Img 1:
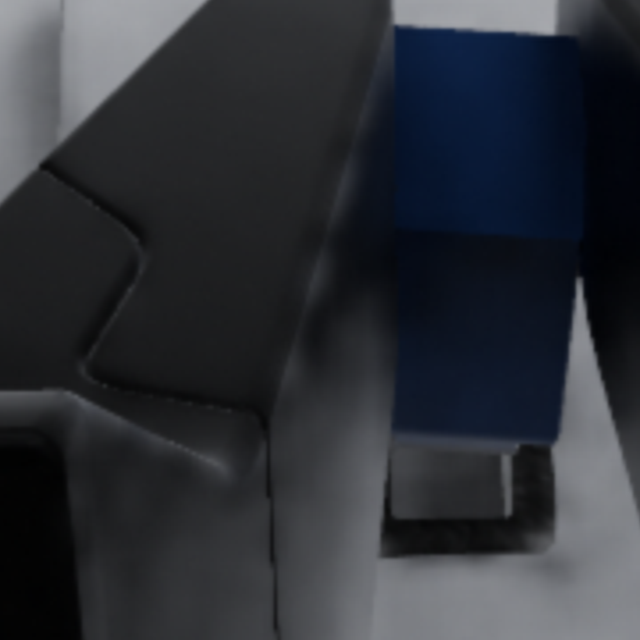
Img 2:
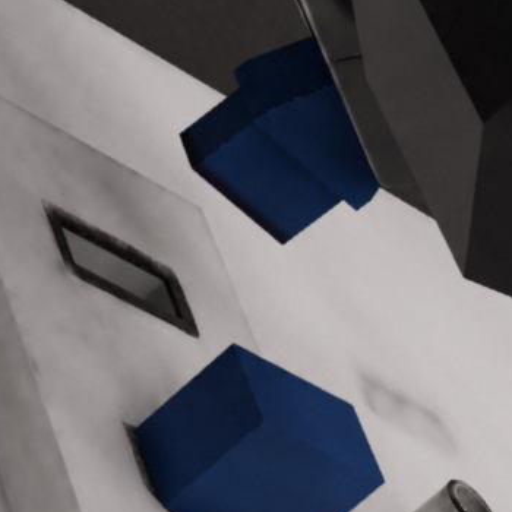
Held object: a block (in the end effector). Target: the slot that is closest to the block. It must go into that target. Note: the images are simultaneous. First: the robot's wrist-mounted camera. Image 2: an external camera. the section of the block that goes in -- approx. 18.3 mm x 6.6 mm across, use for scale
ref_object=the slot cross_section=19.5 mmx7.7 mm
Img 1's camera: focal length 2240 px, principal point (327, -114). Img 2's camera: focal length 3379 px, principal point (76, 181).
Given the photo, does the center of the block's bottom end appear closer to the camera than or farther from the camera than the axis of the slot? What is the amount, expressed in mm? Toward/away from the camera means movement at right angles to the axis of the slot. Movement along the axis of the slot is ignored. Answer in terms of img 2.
Farther, 1.4 mm

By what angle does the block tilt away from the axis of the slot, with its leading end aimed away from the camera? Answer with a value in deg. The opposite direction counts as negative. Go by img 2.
-5.2

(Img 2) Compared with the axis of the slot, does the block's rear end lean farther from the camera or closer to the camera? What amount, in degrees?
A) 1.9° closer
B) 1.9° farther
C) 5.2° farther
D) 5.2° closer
C

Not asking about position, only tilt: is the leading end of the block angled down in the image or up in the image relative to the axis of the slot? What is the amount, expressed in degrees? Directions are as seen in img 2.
Up, 4.6°

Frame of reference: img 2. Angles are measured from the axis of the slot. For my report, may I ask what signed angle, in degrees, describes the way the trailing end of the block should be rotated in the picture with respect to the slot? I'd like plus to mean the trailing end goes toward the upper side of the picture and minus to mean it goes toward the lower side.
+4.6°

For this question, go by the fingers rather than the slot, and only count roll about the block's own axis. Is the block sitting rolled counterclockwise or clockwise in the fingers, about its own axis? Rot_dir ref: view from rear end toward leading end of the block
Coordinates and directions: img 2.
Clockwise

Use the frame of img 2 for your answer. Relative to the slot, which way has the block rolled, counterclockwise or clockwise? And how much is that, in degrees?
Clockwise, 4.9°
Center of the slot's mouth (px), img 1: (447, 358)
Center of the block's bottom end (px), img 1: (462, 285)
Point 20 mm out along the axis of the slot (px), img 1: (464, 316)
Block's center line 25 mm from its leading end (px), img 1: (483, 140)
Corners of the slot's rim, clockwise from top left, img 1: (382, 204), (502, 202), (515, 518), (389, 520)
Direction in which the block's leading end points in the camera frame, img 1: [0.02, 0.43, 0.90]
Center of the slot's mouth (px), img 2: (122, 270)
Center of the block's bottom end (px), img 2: (231, 190)
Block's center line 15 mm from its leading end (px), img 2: (329, 115)
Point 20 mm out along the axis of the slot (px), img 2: (237, 165)
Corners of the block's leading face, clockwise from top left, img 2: (178, 133), (269, 210), (283, 246), (191, 168)
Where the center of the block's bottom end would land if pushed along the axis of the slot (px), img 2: (134, 277)
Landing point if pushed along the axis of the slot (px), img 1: (448, 324)
